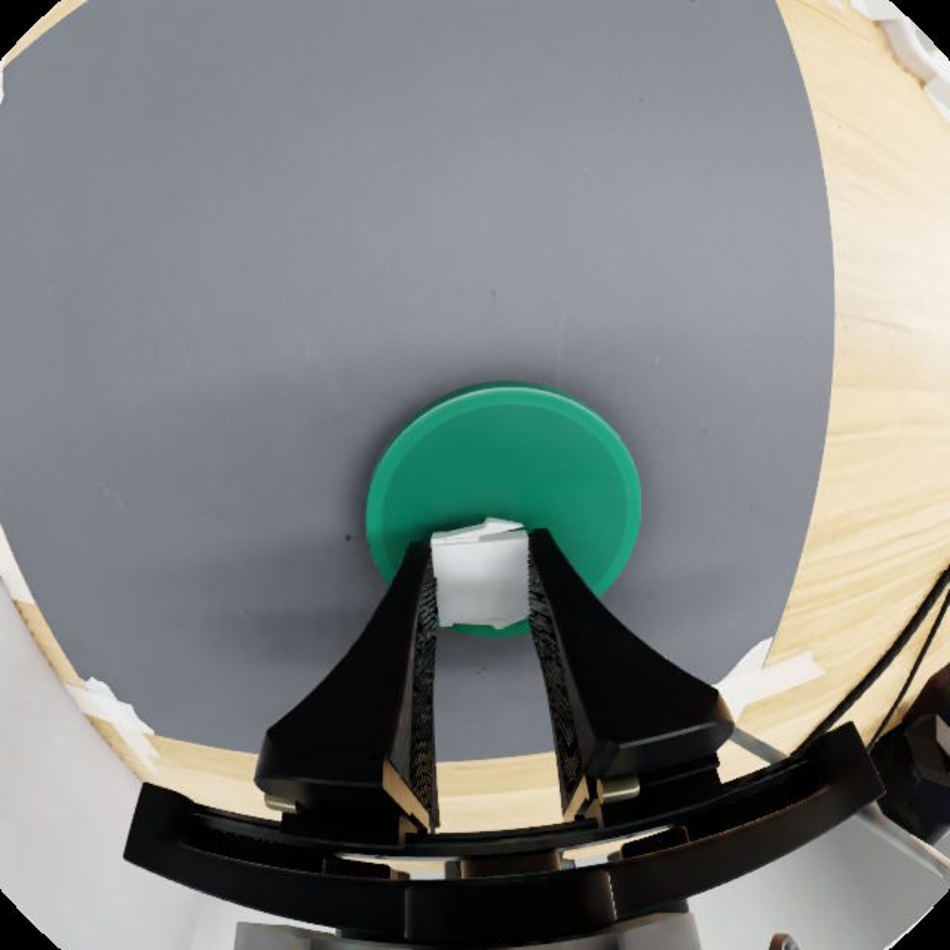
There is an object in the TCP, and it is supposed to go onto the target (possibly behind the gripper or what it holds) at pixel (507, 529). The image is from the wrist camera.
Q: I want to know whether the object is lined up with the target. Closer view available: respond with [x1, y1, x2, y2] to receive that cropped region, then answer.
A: [190, 220, 770, 800]
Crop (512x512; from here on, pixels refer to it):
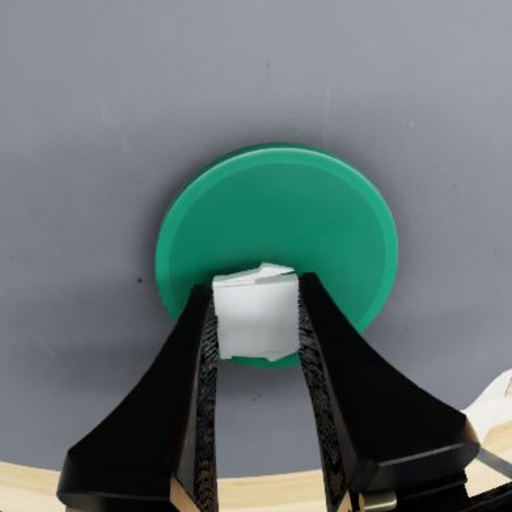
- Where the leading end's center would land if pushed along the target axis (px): (256, 292)
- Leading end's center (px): (258, 309)
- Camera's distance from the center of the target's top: 13.1 cm
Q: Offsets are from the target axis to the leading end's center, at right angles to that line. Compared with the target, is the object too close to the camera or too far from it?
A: Too far
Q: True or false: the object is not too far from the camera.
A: False
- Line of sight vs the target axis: 28 deg
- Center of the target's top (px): (280, 273)
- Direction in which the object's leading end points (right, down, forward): [-0.02, -0.10, 0.99]
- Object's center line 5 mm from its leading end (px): (258, 314)
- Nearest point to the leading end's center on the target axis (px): (284, 289)
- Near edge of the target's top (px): (259, 147)
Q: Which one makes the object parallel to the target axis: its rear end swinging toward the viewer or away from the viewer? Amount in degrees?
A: Away, 14 deg
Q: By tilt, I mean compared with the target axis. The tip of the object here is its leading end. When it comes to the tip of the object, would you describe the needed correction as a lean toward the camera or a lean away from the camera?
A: Toward
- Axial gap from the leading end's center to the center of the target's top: 10.9 mm
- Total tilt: 14 deg
